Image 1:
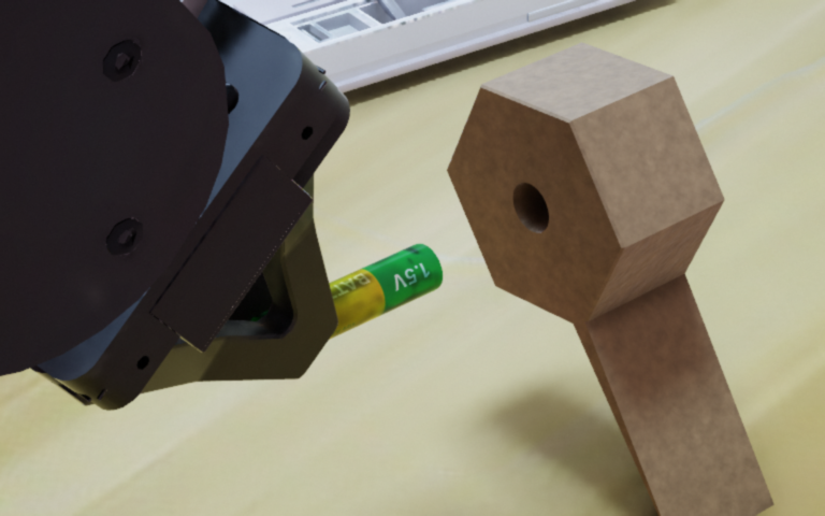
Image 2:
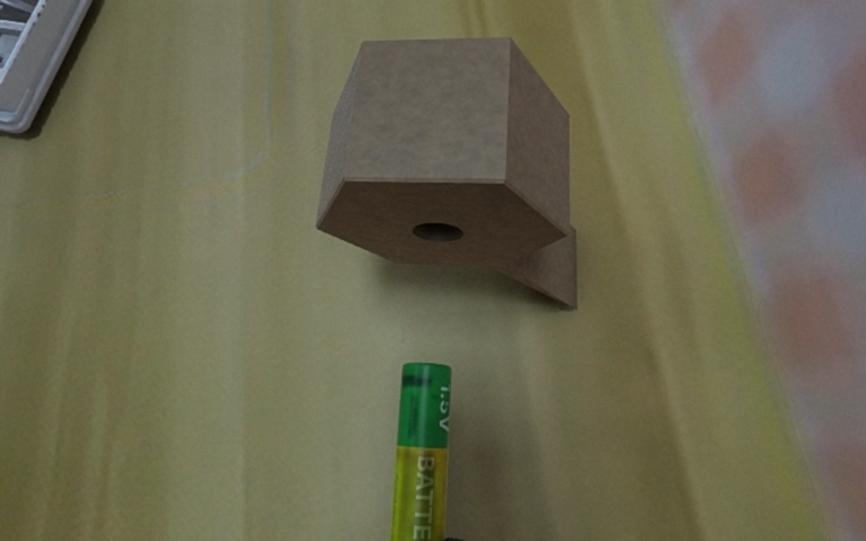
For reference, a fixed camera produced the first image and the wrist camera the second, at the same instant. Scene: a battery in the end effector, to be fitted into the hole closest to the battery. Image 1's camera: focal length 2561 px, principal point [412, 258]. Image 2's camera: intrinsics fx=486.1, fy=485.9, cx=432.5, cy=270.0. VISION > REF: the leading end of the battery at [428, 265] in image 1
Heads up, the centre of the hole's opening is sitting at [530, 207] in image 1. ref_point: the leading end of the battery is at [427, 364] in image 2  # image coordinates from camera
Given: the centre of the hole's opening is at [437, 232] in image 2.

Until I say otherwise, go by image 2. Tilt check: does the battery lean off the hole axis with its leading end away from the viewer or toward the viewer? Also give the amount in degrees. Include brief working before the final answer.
Leading end at [427, 364]
30 mm back along its center line: [418, 524]
If it were straight, that would be at [414, 523]
The difference has a component of 0.7 px toward the viewer
At about 1.15 px/mm, that's 0.7 / 1.15 = 0.6 mm
Its tail end leans asin(0.6 / 30) = 1° that way, so its leading end points away from the viewer
Answer: away, 1°
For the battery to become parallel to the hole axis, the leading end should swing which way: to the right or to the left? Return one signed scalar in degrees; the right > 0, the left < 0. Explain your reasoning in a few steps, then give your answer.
Leading end at [427, 364]
30 mm back along its center line: [418, 524]
If it were straight, that would be at [414, 523]
The difference has a component of 3.3 px to the right
At about 5.24 px/mm, that's 3.3 / 5.24 = 0.6 mm
Its tail end leans asin(0.6 / 30) = 1° that way, so its leading end points to the left
Answer: 1
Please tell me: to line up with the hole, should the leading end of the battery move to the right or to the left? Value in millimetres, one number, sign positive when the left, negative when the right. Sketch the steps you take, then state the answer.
Leading end at [427, 364], hole at [437, 232]
Gap along the axis ≈ 28.5 mm
Pushed straight in, it lands at [437, 237]
Its miss has a component of 0.4 px to the left
Scale that way ≈ 4.49 px/mm
Offset = 0.4 / 4.49 = 0.1 mm
Answer: -0.1
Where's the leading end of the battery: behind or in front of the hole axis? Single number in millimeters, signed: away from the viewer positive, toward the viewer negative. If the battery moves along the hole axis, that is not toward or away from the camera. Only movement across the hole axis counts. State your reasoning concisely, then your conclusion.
Image 2: leading end at [427, 364], hole at [437, 232]
Image 1: leading end at [428, 265], hole at [530, 207]
Let g be the gap along the axis, d the offset away from image 2's camera, and s the offset to the right in image 2
s ≈ -0.1 mm
In image 2 it looks 27.6 mm out along the axis: 0.93 g + 0.36 d = 27.6
In image 1 it looks 2.1 mm across the axis (down is positive): 0.75 d + 0.66 s = 2.1
Solving: g = 28.6 mm, d = 2.9 mm
Answer: 2.9
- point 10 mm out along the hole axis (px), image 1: [495, 223]
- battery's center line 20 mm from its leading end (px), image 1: [354, 299]
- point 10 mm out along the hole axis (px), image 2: [434, 276]
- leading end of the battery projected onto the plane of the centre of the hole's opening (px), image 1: [530, 218]
